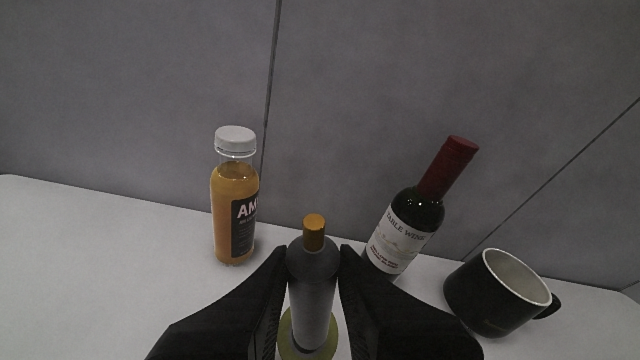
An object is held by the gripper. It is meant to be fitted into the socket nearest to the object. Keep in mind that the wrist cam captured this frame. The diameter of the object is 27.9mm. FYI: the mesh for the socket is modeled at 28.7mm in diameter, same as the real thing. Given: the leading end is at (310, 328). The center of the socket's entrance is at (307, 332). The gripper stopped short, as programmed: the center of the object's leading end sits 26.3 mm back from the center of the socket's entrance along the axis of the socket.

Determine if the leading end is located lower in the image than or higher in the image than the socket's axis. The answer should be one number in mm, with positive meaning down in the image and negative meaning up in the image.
-0.3

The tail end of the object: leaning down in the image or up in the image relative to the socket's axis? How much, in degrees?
11° up

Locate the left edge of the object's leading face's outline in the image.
(292, 328)

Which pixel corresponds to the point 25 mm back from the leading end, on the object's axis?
(310, 315)

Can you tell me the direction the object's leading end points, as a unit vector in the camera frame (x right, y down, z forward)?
[-0.04, 0.80, 0.59]

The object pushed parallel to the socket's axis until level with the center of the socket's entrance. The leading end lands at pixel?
(310, 332)

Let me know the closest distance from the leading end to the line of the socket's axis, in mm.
2.0
